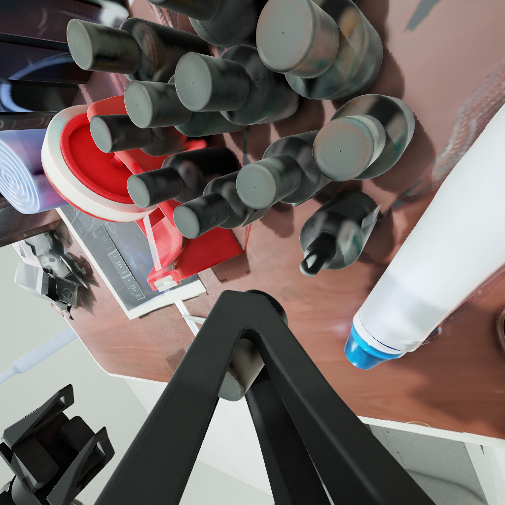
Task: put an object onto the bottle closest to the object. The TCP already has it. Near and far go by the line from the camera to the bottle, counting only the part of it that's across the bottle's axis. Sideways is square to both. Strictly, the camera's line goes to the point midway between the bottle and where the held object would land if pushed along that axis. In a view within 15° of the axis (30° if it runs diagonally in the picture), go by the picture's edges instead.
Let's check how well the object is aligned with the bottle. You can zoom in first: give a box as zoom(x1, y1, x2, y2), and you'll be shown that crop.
zoom(200, 230, 360, 390)
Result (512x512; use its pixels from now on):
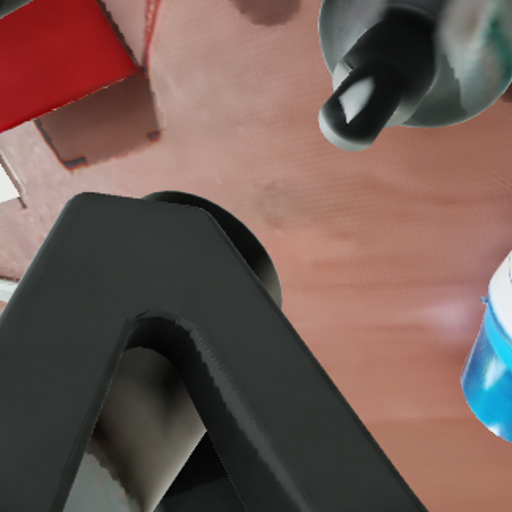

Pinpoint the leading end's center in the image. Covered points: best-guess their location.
(200, 267)

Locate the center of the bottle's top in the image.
(347, 124)

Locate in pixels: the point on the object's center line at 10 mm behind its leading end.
(152, 324)

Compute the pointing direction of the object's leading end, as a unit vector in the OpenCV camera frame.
[0.53, -0.42, 0.74]

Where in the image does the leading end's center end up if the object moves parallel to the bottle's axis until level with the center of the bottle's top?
(330, 109)

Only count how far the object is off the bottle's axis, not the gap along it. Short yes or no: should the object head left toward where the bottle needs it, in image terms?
No

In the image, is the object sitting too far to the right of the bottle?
No
